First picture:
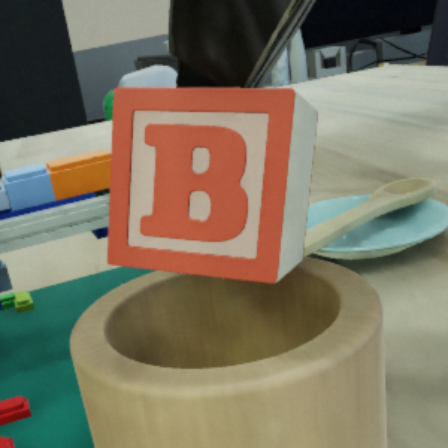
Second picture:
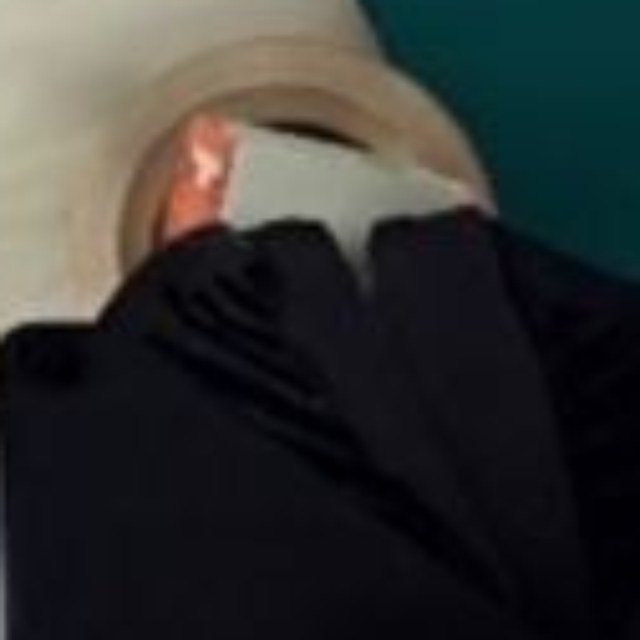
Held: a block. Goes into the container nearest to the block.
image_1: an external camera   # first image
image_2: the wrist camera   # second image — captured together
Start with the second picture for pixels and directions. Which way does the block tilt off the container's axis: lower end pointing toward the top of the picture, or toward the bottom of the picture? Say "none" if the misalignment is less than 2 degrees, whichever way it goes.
up
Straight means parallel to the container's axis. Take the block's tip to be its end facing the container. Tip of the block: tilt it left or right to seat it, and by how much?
Right by 12°
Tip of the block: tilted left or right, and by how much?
Left by 12°
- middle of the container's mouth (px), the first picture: x=218, y=307
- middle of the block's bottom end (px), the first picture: x=212, y=262
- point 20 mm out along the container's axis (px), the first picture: x=204, y=205
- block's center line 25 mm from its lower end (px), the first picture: x=222, y=122
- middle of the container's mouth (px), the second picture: x=279, y=246
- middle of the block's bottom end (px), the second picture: x=278, y=244
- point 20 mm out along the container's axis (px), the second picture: x=277, y=241
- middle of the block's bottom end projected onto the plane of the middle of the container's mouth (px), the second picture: x=279, y=246
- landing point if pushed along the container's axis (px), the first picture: x=218, y=307
